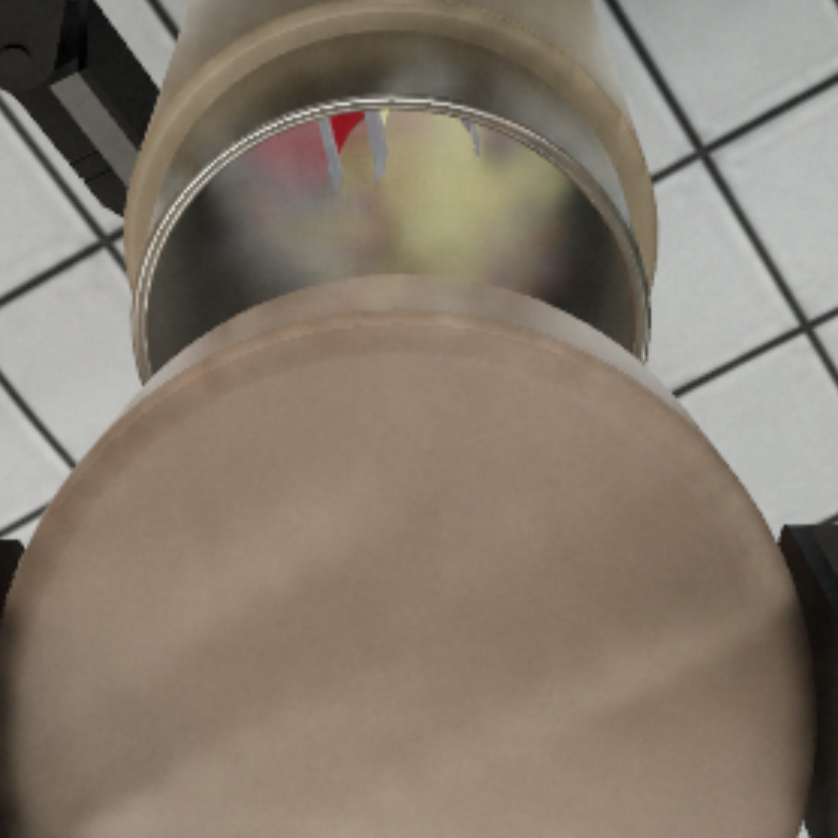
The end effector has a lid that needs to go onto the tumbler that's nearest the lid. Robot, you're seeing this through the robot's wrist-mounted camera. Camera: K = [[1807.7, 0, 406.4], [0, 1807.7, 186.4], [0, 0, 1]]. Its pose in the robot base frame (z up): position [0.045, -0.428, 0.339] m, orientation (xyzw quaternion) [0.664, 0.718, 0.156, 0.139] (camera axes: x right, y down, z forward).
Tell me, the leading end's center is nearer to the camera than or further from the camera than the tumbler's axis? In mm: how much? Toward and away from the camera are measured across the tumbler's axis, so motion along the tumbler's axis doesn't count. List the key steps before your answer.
Leading end at (404, 625), tumbler at (391, 336)
Gap along the axis ≈ 40.0 mm
Pushed straight on, it lands at (402, 396)
Its miss has a component of 59.8 px further from the camera
Scale that way ≈ 8.0 px/mm
Offset = 59.8 / 8.0 = 7.5 mm
Final answer: Further, 7.5 mm
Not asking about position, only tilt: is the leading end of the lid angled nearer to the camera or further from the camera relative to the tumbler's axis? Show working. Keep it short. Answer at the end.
If it were straight, the lid would be seen about 38° from end-on
It's seen about 18° from end-on
Its rear end leans 38 - 18 = 20° nearer to the camera, so its leading end points further from the camera
Final answer: Further
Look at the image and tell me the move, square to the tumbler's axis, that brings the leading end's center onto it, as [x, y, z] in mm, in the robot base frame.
[-7.3, -1.8, 0.0]
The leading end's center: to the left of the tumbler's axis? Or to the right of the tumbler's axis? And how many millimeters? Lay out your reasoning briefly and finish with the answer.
Leading end at (404, 625), tumbler at (391, 336)
Gap along the axis ≈ 40.0 mm
Pushed straight on, it lands at (402, 396)
Its miss has a component of 11.3 px to the right
Scale that way ≈ 9.17 px/mm
Offset = 11.3 / 9.17 = 1.2 mm
Final answer: Right, 1.2 mm
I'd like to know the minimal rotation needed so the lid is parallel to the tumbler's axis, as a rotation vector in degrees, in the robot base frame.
[-2, 20, 0]
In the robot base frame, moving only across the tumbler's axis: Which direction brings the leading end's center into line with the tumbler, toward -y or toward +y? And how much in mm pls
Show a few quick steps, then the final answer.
Move to the right ≈ -1.2 mm, along [-0.08, 1.00, 0.00]
Move further from the camera ≈ -7.5 mm, along [1.00, 0.08, 0.00]
y: -1.2 × 1.0 + -7.5 × 0.08 = -1.8 mm
Final answer: -y, 1.8 mm
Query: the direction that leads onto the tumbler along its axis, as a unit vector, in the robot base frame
[0.00, 0.00, -1.00]
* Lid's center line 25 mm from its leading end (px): (402, 728)
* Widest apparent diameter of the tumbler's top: 522 px
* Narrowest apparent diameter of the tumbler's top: 457 px
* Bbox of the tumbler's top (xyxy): [130, 93, 652, 553]
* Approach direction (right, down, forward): [-0.01, -0.41, 0.91]
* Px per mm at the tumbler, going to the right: 9.2
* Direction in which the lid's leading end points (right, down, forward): [0.01, -0.07, 1.00]
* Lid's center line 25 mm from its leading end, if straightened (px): (406, 829)
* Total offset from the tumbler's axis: 7.6 mm
